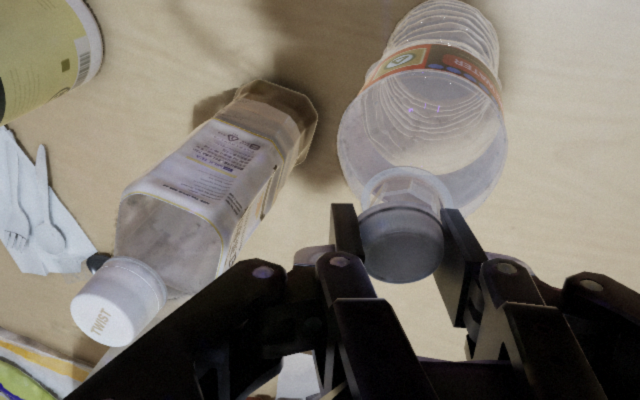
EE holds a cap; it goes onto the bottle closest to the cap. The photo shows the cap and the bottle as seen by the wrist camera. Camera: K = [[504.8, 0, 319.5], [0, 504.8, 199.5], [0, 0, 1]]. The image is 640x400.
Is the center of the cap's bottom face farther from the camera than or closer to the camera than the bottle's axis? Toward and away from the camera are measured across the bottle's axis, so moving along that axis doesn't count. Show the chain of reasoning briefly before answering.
Leading end at (395, 233), bottle at (403, 220)
Gap along the axis ≈ 3.8 mm
Pushed straight on, it lands at (397, 226)
Its miss has a component of 7.0 px farther from the camera
Scale that way ≈ 2.53 px/mm
Offset = 7.0 / 2.53 = 2.8 mm
So: farther
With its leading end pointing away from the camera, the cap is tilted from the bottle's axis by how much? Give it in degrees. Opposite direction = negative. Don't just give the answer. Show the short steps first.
Leading end at (395, 233)
10 mm back along its center line: (399, 255)
If it were straight, that would be at (391, 251)
The difference has a component of 2.2 px farther from the camera
At about 2.59 px/mm, that's 2.2 / 2.59 = 0.8 mm
Its back end leans asin(0.8 / 10) = 5° that way, so its leading end points closer to the camera
So: -5
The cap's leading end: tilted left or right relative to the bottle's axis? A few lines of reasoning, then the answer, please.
Leading end at (395, 233)
10 mm back along its center line: (399, 255)
If it were straight, that would be at (391, 251)
The difference has a component of 8.9 px right
At about 3.33 px/mm, that's 8.9 / 3.33 = 2.7 mm
Its back end leans asin(2.7 / 10) = 16° that way, so its leading end points left
So: left
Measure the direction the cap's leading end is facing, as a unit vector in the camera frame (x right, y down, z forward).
[0.01, -0.63, 0.78]
